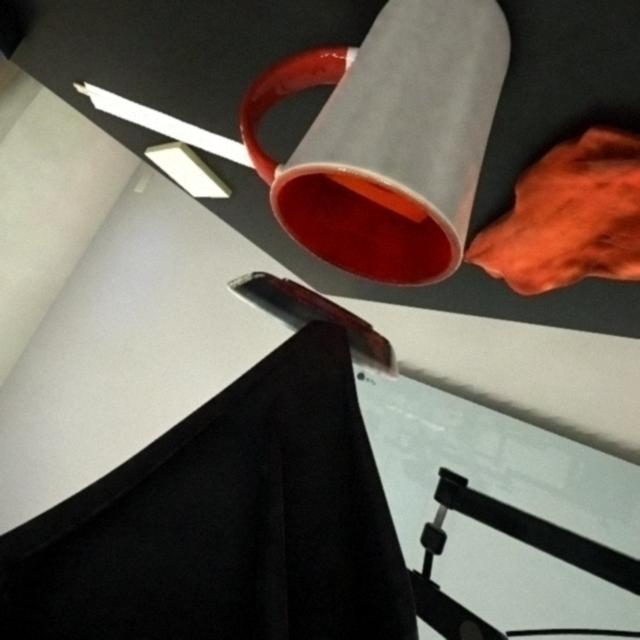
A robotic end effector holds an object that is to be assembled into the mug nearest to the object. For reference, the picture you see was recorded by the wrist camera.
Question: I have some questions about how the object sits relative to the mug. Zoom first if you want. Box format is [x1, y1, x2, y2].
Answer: [200, 60, 570, 430]
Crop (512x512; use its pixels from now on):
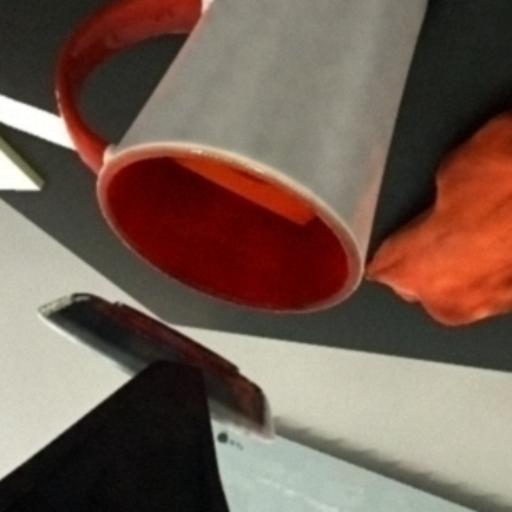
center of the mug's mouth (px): (219, 250)
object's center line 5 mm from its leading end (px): (170, 348)
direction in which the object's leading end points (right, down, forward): [0.48, -0.87, -0.02]
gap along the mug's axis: 32 mm
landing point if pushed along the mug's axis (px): (212, 253)
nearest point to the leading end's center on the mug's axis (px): (183, 334)
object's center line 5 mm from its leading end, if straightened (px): (172, 348)
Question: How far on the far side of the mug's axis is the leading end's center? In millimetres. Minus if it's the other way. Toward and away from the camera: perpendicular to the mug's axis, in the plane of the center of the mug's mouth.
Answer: 4
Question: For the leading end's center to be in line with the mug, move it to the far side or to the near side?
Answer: near side
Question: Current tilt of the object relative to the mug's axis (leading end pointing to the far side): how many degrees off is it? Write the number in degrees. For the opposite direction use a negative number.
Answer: -12
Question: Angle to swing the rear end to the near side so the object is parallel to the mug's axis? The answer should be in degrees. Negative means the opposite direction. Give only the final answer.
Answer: 12
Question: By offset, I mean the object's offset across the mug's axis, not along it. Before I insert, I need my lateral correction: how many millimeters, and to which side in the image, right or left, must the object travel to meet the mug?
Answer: 2 mm, right
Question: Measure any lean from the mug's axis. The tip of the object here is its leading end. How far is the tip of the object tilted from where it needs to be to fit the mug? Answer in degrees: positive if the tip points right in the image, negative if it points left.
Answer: +6°
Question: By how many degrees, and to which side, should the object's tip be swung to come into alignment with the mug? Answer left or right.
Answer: 6 degrees, left
